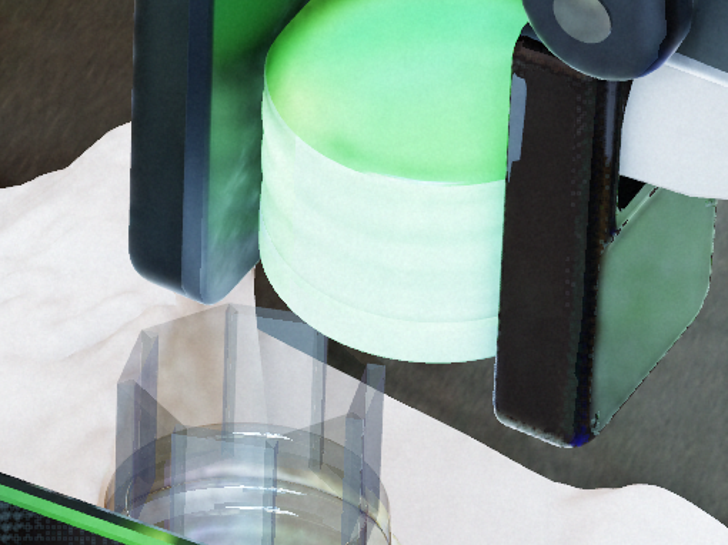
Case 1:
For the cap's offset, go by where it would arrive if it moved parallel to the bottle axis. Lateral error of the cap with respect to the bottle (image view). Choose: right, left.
Right
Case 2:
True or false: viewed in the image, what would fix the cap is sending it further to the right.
False
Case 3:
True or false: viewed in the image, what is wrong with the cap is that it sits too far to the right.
True
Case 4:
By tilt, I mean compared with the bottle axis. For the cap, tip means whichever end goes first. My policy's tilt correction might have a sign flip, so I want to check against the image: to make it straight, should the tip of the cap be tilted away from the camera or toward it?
The tip should be tilted toward the camera.
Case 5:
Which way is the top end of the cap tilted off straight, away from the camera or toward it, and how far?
Toward the camera, 10 degrees
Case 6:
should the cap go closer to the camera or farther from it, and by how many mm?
farther from the camera, 3.4 mm
